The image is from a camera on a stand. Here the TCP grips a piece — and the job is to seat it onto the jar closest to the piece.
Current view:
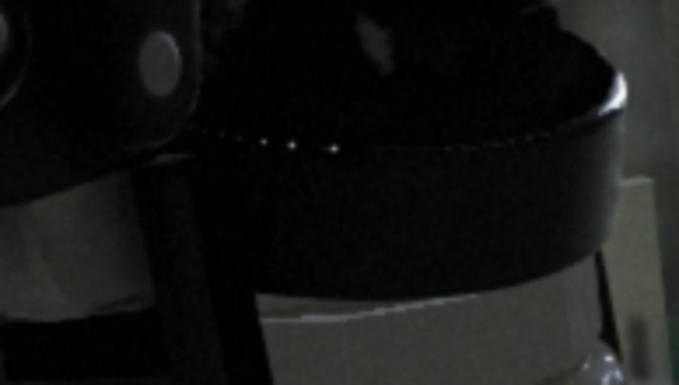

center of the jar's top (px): (349, 252)
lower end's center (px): (337, 202)
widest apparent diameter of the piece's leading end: 564 px
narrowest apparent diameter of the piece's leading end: 187 px
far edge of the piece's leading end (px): (331, 114)
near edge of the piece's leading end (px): (344, 302)
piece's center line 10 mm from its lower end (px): (343, 83)
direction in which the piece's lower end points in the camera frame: [-0.10, 0.94, 0.34]
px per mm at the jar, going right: 12.6
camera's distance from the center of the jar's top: 33.6 cm
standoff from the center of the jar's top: 4 mm
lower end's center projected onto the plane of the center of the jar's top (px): (343, 253)
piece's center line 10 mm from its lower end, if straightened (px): (322, 80)
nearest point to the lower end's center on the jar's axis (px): (343, 202)
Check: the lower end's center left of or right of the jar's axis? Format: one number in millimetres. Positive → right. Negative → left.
0
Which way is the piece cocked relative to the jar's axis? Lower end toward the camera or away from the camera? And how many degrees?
away, 6°
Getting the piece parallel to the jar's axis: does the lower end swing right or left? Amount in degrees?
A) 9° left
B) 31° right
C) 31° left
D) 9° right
D
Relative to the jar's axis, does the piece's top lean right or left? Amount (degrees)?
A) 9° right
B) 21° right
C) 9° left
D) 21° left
A
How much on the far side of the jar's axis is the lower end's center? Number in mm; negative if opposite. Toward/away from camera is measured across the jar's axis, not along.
0
